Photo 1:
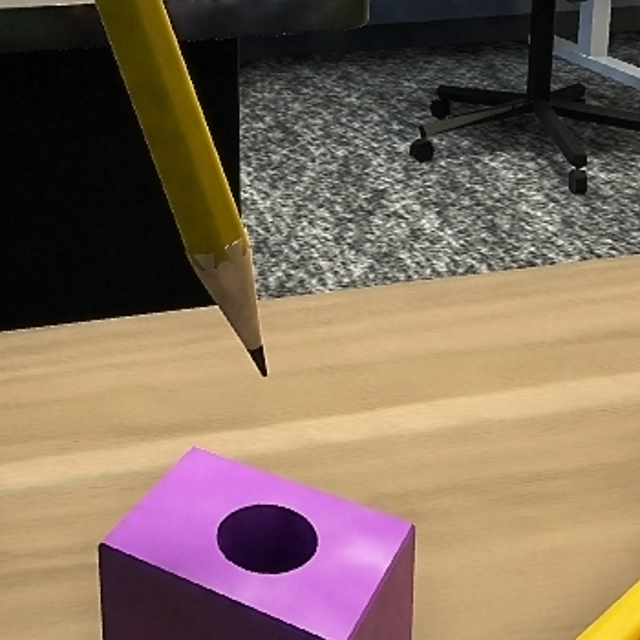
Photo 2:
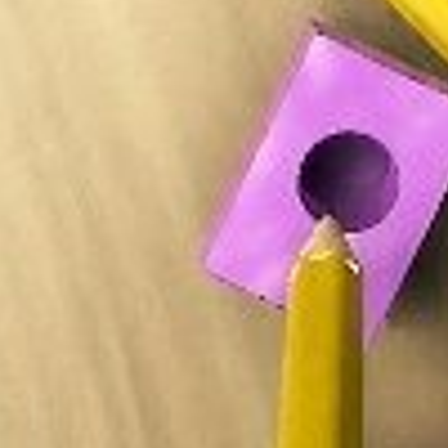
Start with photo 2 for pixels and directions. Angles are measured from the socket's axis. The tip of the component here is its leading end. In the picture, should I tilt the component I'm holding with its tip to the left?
Yes

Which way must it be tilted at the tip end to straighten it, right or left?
left

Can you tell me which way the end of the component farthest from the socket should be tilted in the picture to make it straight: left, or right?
Right

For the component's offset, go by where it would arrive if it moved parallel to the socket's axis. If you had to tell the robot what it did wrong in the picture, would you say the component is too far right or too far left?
I'd say it's too far left.

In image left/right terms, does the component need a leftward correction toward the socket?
No

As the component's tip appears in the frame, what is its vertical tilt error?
Tip tilted up

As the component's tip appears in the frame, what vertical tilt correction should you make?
Tip tilted down

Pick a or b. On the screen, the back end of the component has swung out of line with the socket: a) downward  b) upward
a
